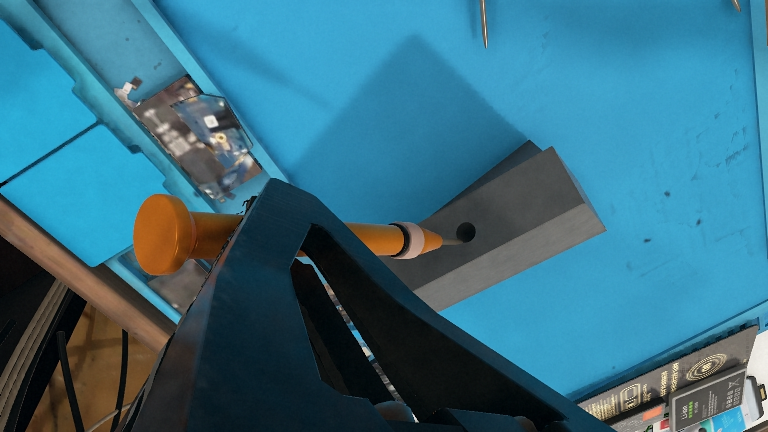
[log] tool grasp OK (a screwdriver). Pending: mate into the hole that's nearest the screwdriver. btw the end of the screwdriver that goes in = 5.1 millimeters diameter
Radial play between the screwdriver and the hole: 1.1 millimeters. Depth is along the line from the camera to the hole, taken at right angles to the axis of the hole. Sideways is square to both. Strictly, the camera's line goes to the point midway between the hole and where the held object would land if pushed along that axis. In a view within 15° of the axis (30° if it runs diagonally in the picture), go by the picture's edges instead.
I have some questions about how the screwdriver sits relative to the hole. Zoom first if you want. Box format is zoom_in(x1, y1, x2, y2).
zoom_in(410, 210, 510, 310)
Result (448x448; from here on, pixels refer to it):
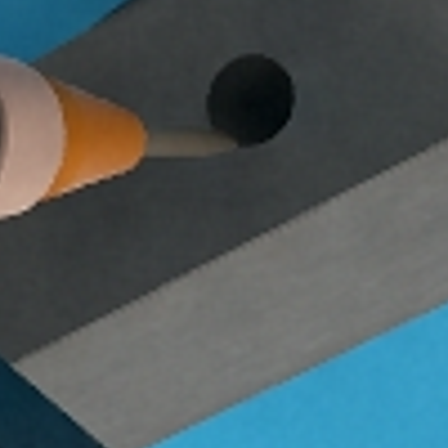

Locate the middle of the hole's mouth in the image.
(250,100)

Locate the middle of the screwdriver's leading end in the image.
(233,142)

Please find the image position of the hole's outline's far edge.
(211,82)

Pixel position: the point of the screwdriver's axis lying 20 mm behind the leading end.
(105,139)

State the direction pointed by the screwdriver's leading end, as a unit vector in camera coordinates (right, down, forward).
[0.58, 0.05, 0.82]

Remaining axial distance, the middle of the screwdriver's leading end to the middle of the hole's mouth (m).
0.002 m

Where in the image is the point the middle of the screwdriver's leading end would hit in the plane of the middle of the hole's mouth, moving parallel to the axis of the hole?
(242,146)

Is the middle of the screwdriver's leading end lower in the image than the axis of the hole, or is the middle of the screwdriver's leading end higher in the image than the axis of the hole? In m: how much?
0.004 m lower
